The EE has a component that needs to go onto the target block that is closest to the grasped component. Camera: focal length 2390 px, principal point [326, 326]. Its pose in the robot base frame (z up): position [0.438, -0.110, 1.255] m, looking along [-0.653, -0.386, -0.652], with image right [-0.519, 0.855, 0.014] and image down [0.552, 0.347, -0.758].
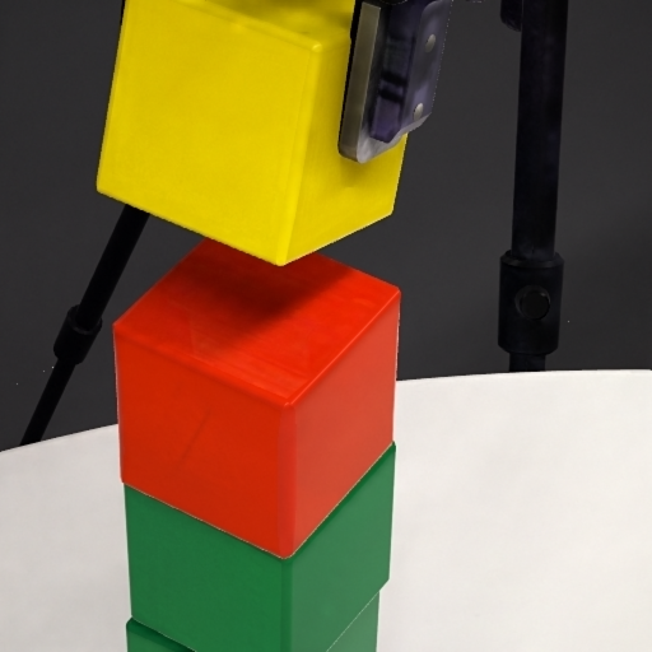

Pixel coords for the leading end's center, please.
[245, 203]
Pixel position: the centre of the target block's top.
[257, 304]
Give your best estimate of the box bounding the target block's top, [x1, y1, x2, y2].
[107, 213, 404, 404]
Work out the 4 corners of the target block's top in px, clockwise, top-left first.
[107, 323], [228, 213], [404, 285], [290, 404]
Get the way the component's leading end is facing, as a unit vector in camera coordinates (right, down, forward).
[-0.18, 0.90, 0.40]
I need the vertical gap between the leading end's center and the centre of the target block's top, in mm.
25.7
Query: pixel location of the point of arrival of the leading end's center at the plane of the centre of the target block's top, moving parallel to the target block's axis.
[246, 291]
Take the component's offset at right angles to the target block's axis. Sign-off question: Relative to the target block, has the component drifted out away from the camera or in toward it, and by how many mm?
Out away from the camera, 4.6 mm
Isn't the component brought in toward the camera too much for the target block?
No
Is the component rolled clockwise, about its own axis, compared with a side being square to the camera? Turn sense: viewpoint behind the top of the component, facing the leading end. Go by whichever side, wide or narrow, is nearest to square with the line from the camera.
Yes
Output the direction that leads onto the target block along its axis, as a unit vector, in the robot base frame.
[0.00, 0.00, -1.00]
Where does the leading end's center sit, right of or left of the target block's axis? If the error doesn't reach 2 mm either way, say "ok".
Left
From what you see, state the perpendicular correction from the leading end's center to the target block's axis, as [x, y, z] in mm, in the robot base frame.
[2.5, 4.7, 0.0]
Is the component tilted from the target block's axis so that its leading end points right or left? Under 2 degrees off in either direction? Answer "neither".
Left
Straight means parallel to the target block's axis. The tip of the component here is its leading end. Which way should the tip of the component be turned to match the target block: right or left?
Right
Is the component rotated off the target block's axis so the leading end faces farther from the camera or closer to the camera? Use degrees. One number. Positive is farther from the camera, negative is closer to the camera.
-16
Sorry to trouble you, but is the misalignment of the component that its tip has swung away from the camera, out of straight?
No
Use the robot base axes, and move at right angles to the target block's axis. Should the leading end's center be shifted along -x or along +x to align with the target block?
+x
